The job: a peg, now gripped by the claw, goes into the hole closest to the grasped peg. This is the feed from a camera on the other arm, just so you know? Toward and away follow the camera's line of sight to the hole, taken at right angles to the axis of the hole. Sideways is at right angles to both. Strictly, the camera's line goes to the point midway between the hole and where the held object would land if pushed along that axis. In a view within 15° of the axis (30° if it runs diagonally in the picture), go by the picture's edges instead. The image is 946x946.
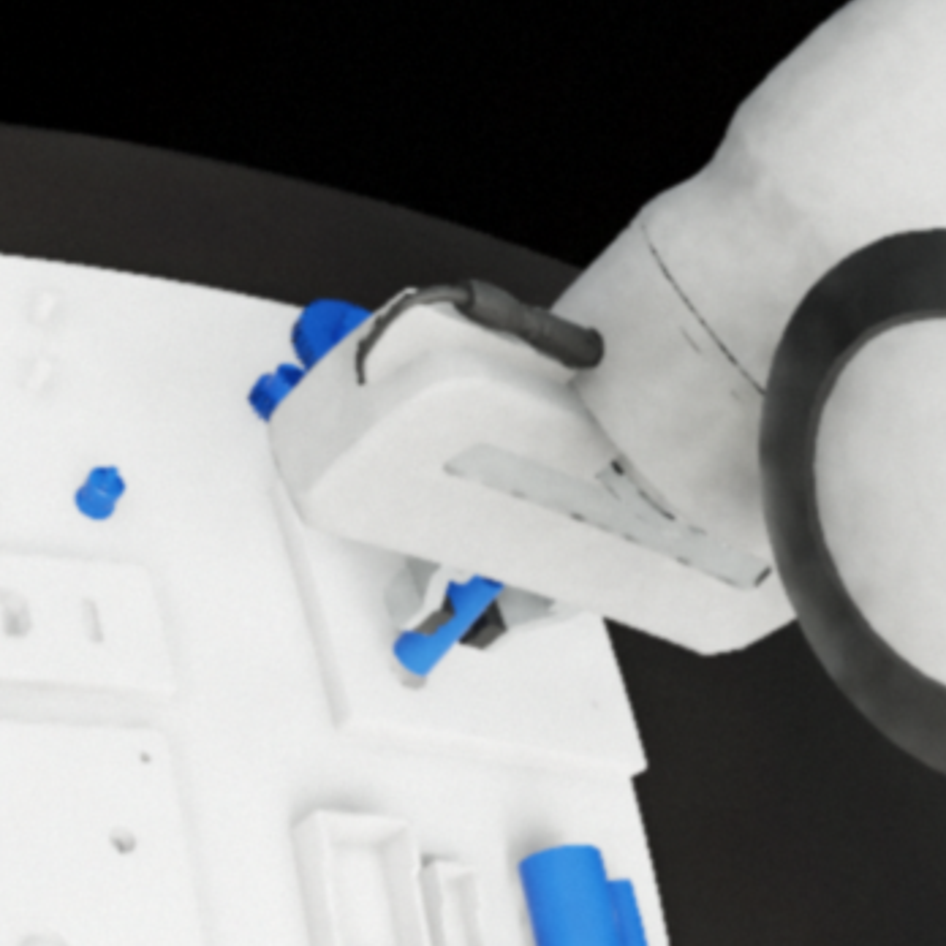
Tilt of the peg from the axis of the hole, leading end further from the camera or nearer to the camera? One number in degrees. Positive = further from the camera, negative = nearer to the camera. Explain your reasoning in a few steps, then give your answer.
Leading end at (410, 658)
30 mm back along its center line: (456, 604)
If it were straight, that would be at (456, 619)
The difference has a component of 10.3 px further from the camera
At about 1.78 px/mm, that's 10.3 / 1.78 = 5.8 mm
Its tail end leans asin(5.8 / 30) = 11° that way, so its leading end points nearer to the camera
Answer: -11
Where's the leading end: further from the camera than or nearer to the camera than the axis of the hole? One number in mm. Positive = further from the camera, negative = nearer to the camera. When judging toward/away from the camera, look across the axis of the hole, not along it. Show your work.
Leading end at (410, 658), hole at (408, 668)
Gap along the axis ≈ 10.8 mm
Pushed straight in, it lands at (395, 671)
Its miss has a component of 12.5 px nearer to the camera
Scale that way ≈ 1.8 px/mm
Offset = 12.5 / 1.8 = 6.9 mm
Answer: -6.9
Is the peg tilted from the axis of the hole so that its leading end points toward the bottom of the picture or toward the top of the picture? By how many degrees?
down, 7 degrees
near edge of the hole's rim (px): (396, 678)
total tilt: 13 degrees
